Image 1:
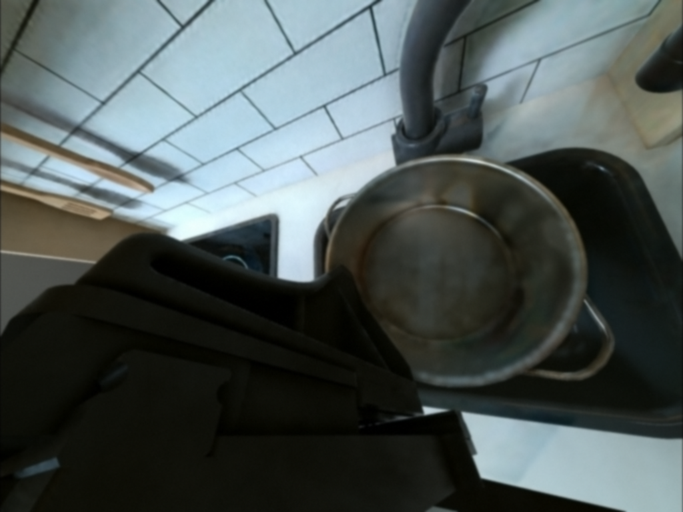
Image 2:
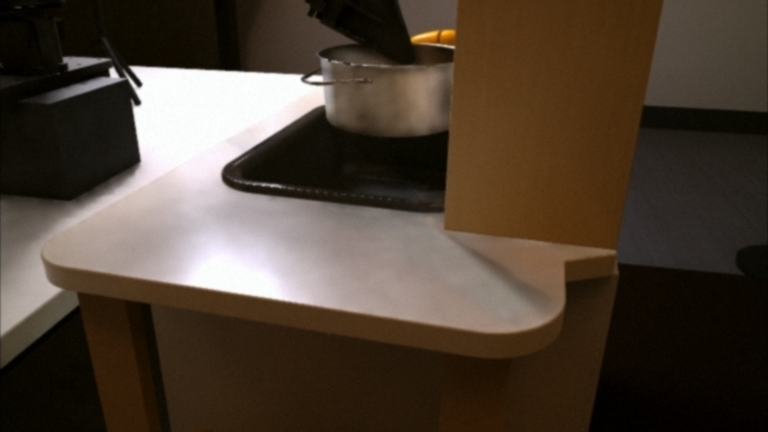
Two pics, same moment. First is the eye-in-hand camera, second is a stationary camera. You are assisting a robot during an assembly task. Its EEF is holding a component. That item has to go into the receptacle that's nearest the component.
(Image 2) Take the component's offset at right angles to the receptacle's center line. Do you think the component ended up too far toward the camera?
No

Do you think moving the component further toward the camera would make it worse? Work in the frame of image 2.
No

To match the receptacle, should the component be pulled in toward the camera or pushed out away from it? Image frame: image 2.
Pulled in

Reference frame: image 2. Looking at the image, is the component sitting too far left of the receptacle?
No
